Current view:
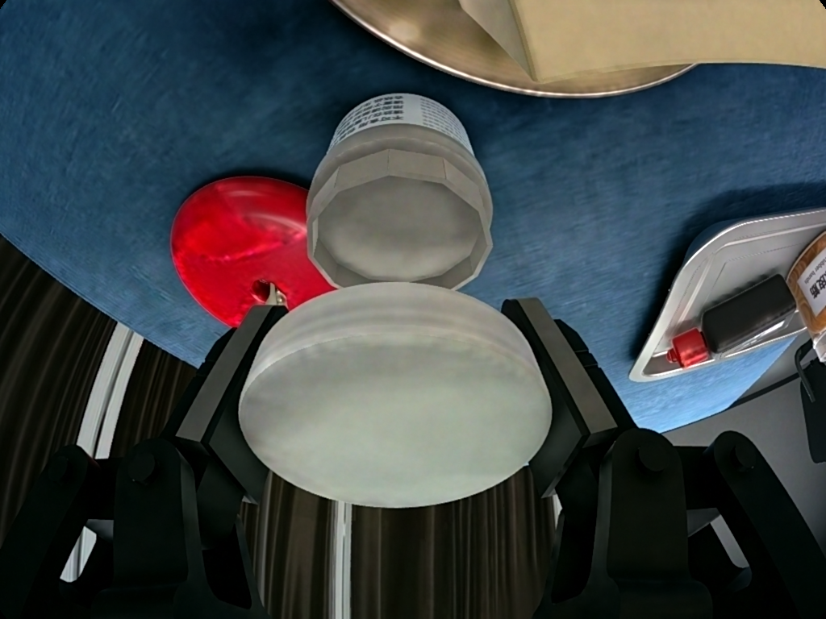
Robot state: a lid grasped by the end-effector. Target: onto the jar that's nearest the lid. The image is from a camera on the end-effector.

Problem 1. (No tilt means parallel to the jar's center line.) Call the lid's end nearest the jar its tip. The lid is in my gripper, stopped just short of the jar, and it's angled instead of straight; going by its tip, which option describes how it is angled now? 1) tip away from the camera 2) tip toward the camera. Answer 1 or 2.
1
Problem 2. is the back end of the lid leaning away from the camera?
no
